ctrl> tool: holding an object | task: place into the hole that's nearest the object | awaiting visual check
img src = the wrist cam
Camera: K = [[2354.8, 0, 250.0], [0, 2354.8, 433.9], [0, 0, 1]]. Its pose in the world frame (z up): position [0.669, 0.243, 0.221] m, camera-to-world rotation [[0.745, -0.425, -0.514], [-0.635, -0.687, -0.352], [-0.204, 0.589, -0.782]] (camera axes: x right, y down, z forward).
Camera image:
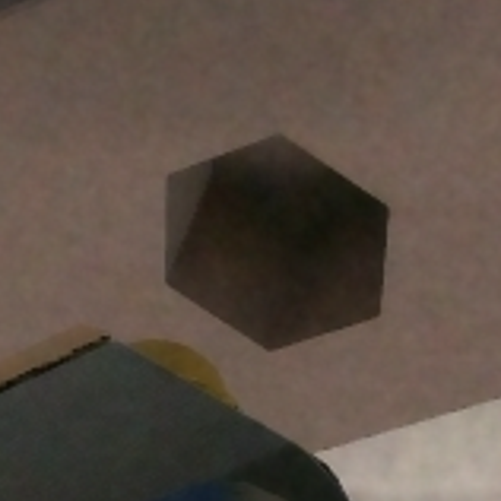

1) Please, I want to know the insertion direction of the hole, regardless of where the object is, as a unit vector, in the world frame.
[0.00, 0.00, -1.00]

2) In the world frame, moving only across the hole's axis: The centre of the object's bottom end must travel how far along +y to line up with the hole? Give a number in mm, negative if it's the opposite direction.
-6.0

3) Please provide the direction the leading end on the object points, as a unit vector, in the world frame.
[-0.27, -0.03, -0.96]

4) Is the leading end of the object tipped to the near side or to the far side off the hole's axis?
far side

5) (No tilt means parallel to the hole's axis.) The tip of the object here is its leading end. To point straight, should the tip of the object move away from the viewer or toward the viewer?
toward

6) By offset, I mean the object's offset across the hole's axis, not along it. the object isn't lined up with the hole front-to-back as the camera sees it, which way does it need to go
back, away from the camera

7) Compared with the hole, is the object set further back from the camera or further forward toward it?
Further forward

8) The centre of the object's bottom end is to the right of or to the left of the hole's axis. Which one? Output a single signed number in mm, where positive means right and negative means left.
-5.8

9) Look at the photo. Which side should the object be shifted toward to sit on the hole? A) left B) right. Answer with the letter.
B

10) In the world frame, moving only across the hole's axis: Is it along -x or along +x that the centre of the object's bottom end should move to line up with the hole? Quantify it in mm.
+x, 1.4 mm

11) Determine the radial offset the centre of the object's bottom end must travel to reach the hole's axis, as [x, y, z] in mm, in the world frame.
[1.4, -6.0, 0.0]
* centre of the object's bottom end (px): (156, 399)
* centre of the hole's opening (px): (274, 246)
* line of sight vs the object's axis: 25°
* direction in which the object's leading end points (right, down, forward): [0.01, -0.43, 0.90]
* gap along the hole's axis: 36.4 mm
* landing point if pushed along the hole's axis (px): (231, 213)
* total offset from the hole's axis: 6.2 mm
